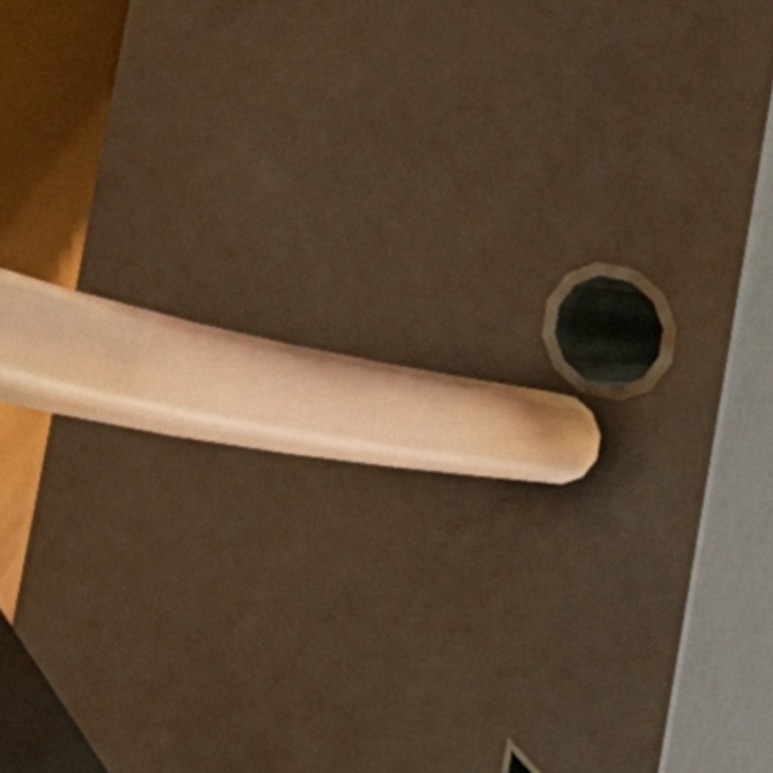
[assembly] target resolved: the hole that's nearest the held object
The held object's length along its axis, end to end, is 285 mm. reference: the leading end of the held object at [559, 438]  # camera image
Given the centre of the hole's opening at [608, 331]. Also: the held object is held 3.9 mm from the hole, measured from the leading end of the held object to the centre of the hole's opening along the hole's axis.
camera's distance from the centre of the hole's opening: 24.1 cm
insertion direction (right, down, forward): [0.51, 0.16, 0.84]
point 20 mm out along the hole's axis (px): [520, 323]
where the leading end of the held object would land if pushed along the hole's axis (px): [575, 438]
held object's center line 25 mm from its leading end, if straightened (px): [441, 438]
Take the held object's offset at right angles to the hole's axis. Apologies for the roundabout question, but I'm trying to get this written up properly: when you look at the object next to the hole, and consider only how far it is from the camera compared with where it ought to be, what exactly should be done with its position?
Move it closer to the camera
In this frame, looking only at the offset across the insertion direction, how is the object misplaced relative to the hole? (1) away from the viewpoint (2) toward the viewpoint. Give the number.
1
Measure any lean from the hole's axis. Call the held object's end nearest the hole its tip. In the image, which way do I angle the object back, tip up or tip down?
Tip up
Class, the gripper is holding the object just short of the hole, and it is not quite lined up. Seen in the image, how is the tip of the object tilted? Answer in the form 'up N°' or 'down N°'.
down 3°
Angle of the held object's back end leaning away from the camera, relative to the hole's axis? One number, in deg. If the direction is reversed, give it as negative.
-1
